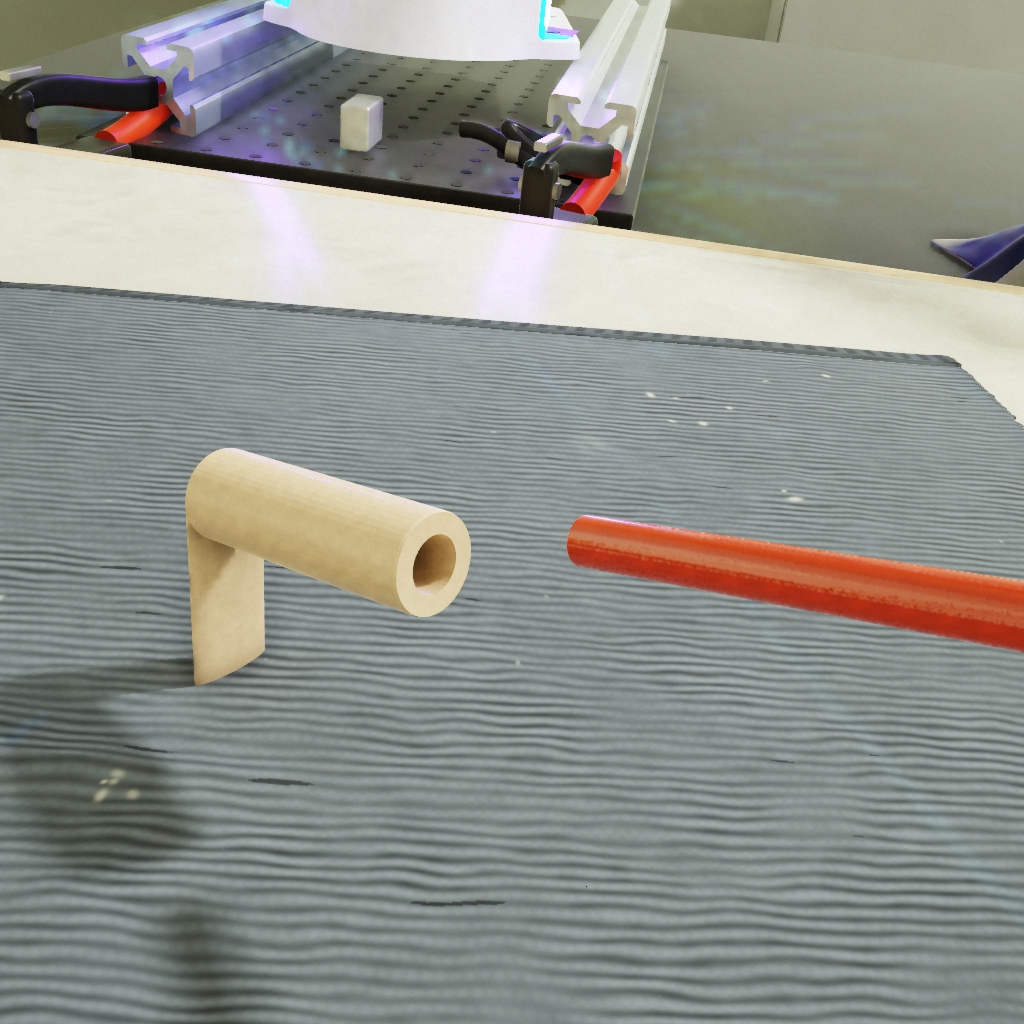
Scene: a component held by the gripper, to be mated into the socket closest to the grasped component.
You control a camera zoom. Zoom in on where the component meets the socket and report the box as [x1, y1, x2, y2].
[280, 300, 780, 800]
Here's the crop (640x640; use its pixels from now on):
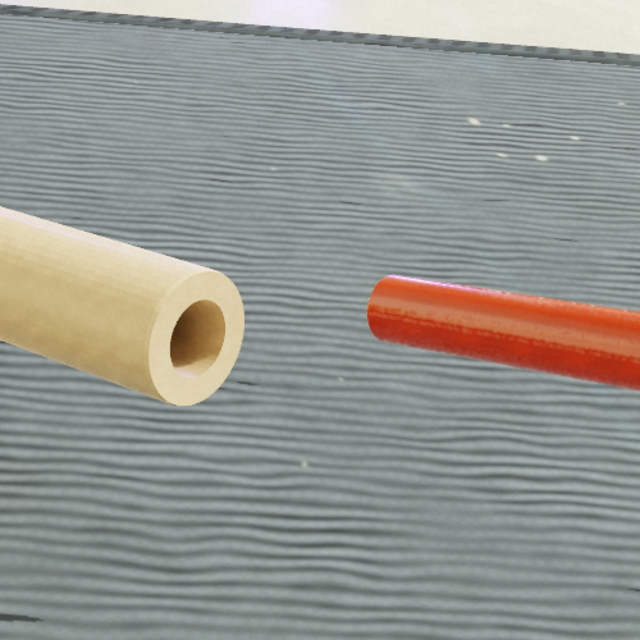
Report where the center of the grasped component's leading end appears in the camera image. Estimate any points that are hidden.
(389, 308)
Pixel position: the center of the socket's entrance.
(198, 338)
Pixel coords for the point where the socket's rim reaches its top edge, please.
(210, 300)
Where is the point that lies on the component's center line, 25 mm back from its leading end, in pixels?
(581, 341)
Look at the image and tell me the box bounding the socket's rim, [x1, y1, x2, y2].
[169, 299, 225, 378]
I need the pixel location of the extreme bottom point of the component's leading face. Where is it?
(381, 341)
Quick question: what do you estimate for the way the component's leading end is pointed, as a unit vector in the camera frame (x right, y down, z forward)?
[-0.71, -0.11, 0.70]
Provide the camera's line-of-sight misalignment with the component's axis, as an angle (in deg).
49.6°
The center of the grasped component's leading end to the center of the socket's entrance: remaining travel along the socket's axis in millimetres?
21.8 mm
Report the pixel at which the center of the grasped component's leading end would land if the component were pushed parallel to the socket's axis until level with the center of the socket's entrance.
(240, 265)
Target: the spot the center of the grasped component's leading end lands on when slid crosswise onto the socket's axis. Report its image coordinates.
(345, 388)
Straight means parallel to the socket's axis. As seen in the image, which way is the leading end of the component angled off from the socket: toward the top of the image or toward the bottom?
bottom
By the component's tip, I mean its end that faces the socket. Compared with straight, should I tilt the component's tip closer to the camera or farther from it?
Closer to the camera.
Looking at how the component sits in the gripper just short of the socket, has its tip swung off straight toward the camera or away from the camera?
Its tip has swung 7.4° away from the camera.
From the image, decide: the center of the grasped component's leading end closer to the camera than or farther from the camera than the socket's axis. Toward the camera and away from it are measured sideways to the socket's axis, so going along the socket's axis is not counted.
Farther
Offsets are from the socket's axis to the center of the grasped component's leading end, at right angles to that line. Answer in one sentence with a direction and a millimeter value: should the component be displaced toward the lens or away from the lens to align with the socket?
It should be displaced 3.4 mm toward the lens.
